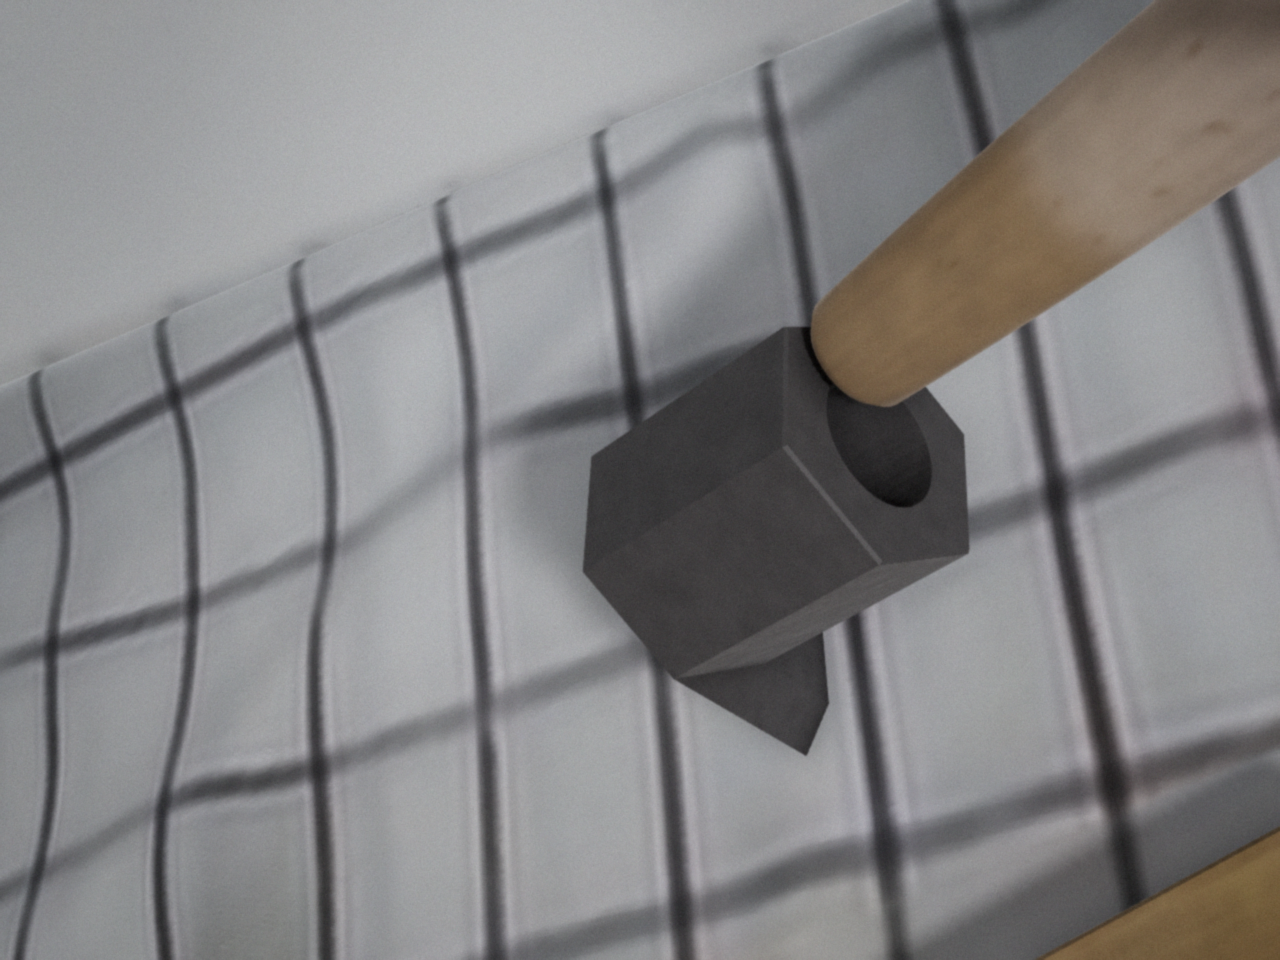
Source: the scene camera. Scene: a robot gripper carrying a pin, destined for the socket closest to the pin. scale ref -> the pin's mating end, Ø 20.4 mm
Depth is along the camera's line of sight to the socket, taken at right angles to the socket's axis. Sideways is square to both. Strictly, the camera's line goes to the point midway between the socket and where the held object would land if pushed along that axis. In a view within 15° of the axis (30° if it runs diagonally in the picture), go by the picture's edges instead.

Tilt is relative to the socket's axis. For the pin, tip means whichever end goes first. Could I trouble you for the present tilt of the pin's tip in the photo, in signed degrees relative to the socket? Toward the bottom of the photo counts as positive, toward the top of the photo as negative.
+4°
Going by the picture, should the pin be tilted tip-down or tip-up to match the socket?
tip-up
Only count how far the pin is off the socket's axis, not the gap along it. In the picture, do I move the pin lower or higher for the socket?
Move it lower in the picture.
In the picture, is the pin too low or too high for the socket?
It's too high in the picture.
